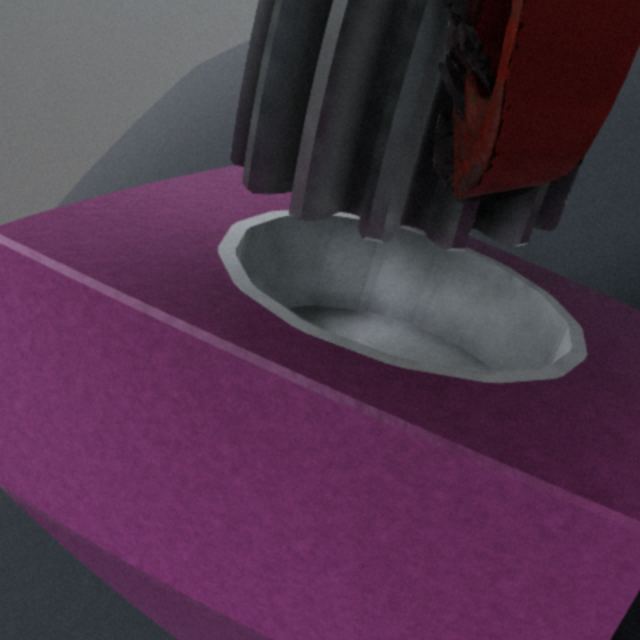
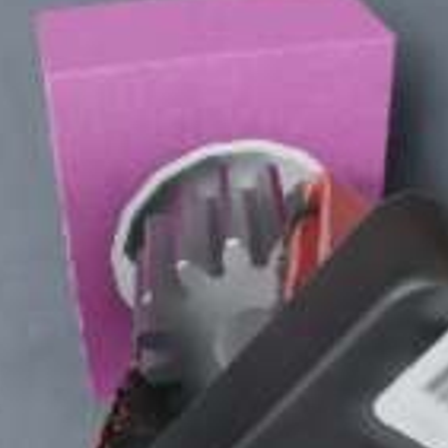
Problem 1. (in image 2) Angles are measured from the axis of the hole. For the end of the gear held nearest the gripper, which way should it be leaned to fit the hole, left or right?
right

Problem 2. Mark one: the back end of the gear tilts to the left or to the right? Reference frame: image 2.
left

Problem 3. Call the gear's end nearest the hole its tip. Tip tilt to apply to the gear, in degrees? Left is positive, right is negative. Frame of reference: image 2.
+8.6°

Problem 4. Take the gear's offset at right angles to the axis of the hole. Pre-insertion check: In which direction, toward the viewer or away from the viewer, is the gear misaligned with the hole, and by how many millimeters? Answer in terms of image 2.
Toward the viewer, 5.8 mm

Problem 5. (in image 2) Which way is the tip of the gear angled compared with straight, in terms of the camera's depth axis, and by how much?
Away from the camera, 5.4°

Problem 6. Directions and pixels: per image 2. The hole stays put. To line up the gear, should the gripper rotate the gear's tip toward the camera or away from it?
Rotate the tip 5.4° toward the camera.
